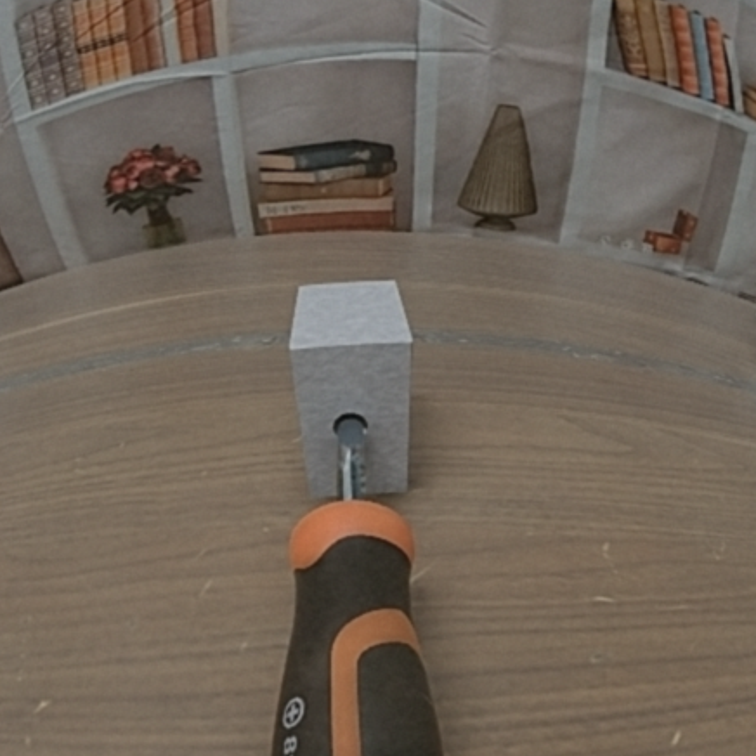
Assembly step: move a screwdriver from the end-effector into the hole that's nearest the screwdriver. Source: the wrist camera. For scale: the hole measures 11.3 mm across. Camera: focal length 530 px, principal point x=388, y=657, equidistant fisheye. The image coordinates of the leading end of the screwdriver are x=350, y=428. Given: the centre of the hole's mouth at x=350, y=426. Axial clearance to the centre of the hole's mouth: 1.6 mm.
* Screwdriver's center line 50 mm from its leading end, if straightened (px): x=356, y=537
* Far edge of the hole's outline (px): x=351, y=440
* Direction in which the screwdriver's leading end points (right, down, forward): [-0.05, -0.88, 0.47]
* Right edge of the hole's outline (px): x=367, y=426
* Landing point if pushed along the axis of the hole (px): x=350, y=425
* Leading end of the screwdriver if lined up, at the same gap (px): x=350, y=429
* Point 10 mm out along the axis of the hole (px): x=351, y=444
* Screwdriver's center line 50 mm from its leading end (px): x=352, y=542
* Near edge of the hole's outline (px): x=349, y=412
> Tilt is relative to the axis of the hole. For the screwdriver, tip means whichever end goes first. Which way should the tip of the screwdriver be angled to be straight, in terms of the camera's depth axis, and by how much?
Away from the camera, 2.3°
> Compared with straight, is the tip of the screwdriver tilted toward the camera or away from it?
The tip is tilted 2.3° toward the camera.
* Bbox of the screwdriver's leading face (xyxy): [337, 418, 363, 438]
